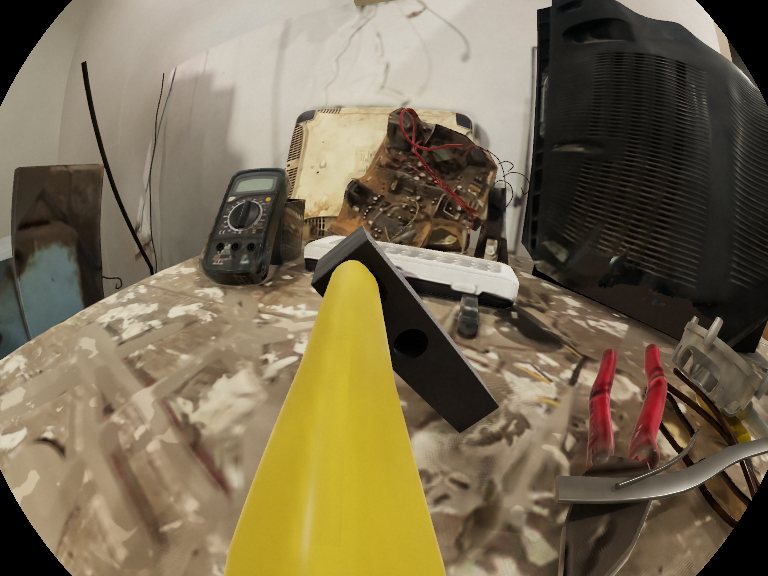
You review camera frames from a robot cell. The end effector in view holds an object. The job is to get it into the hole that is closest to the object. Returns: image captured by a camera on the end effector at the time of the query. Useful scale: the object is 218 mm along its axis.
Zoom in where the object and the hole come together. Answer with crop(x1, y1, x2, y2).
crop(250, 200, 460, 410)
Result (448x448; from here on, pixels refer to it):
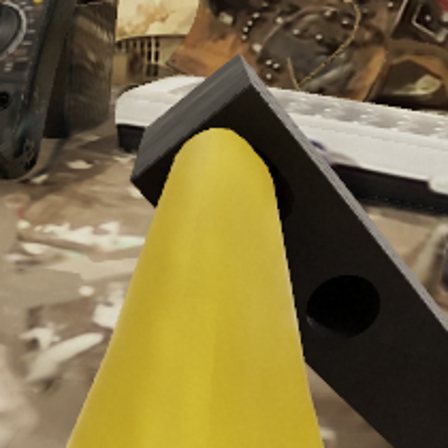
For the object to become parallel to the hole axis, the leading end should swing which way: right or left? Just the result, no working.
left
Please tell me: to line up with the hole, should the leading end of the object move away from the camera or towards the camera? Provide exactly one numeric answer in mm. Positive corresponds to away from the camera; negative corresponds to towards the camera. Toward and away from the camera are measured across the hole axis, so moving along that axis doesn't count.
5
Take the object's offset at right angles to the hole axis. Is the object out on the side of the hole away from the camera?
No
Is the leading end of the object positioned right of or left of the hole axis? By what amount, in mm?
left, 2 mm
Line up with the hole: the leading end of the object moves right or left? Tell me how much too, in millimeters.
right, 2 mm
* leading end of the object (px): x=224, y=171
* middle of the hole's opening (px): x=242, y=193
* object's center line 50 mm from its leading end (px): x=207, y=393
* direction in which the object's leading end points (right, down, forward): [-0.06, -0.38, 0.92]
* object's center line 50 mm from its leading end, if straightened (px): x=251, y=383
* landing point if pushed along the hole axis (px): x=223, y=165
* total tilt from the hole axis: 4 degrees
